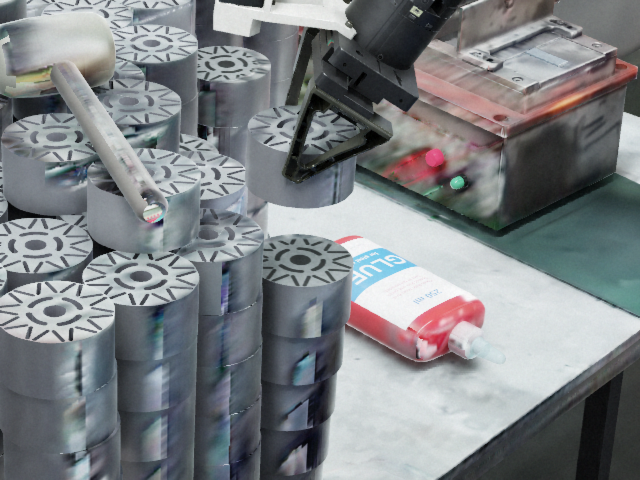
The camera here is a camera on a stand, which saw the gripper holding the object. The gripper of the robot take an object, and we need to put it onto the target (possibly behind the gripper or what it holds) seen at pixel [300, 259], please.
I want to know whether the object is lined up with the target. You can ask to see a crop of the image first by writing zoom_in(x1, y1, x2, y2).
zoom_in(180, 130, 420, 370)
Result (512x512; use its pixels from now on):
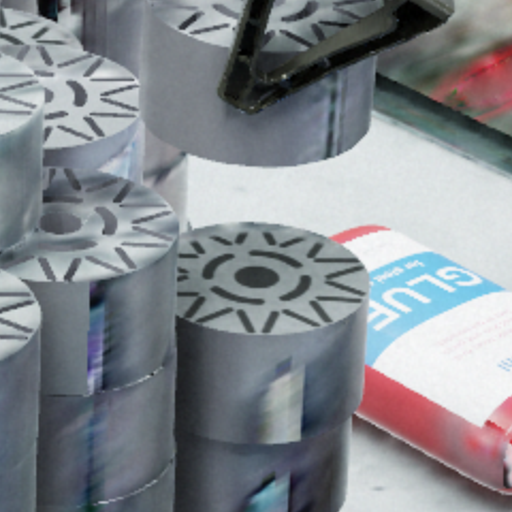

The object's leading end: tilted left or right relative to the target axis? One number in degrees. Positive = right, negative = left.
-1.2

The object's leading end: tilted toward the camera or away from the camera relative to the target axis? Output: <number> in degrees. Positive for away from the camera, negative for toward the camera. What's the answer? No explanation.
0.0

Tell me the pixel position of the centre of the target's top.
(256, 277)

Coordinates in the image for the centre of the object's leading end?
(254, 112)

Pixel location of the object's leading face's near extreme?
(251, 167)

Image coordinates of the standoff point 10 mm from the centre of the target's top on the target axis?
(258, 250)

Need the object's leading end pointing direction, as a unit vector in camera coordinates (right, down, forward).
[-0.07, 0.87, 0.48]

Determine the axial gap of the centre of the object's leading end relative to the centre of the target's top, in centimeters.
6.0 cm

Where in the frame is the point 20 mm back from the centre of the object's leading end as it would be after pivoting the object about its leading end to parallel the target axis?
(257, 56)
